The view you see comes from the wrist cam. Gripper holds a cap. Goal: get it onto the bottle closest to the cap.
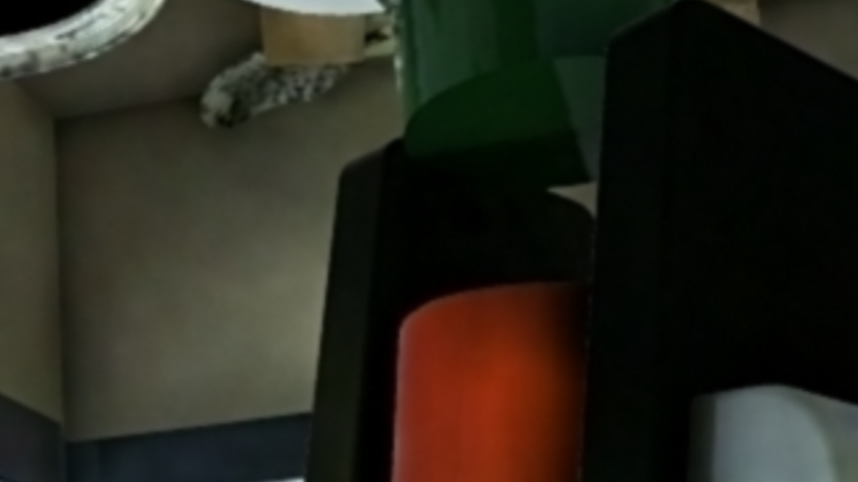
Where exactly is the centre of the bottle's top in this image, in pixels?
(556, 129)
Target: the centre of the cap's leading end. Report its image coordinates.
(583, 335)
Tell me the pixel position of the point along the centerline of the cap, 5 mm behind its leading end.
(581, 404)
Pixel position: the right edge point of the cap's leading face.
(766, 337)
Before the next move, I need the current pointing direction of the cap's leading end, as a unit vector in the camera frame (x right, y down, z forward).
[0.02, -0.96, 0.27]
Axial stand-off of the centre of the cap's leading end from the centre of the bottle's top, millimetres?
16.3 mm
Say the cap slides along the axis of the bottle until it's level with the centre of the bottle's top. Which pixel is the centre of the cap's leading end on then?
(557, 127)
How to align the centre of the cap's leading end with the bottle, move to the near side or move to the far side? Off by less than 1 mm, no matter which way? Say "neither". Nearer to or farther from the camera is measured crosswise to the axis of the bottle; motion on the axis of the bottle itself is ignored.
neither
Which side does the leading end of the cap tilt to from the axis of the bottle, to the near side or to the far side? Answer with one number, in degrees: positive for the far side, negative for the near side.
-2
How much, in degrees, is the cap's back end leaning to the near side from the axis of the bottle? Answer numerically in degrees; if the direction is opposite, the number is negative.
-2
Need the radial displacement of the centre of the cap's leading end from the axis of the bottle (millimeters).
0.4 mm
